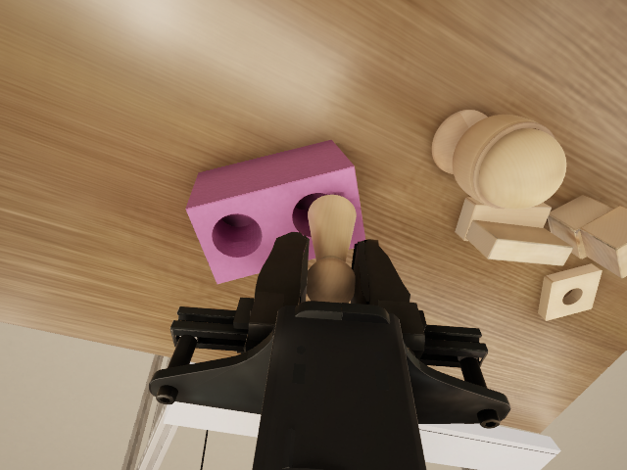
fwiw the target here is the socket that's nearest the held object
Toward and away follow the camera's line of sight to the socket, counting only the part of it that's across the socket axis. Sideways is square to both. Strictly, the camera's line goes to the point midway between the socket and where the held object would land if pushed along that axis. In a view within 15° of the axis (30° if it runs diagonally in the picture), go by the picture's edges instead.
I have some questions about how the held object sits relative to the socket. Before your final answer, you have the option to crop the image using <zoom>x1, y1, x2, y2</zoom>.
<zoom>230, 110, 430, 310</zoom>
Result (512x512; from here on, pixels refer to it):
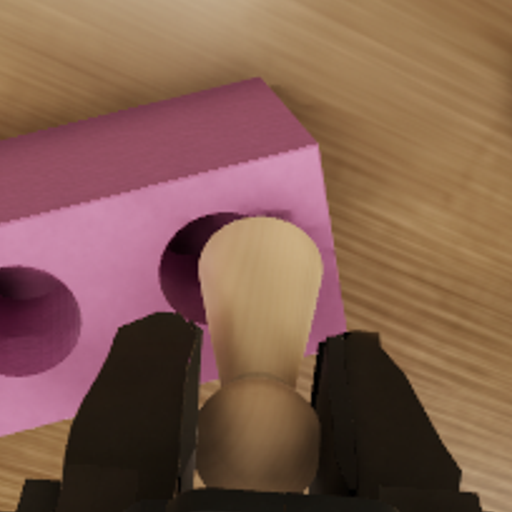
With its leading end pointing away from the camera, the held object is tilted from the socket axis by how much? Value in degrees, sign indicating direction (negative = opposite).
-2
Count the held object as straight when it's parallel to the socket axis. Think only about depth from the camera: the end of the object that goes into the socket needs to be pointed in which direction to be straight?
Away from the camera
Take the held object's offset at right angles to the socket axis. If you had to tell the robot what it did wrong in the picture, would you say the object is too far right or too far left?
I'd say it's too far right.
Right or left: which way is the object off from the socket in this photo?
It's off to the right.
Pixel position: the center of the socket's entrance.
(221,270)
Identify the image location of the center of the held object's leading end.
(260,269)
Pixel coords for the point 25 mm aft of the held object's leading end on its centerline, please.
(258,345)
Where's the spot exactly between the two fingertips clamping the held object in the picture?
(257,378)
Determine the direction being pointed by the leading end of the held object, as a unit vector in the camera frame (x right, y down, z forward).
[0.05, -0.58, 0.81]
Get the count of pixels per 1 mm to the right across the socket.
5.0
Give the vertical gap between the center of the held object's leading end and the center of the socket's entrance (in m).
0.0044
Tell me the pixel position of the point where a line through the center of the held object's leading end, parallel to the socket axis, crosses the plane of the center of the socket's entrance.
(256,260)
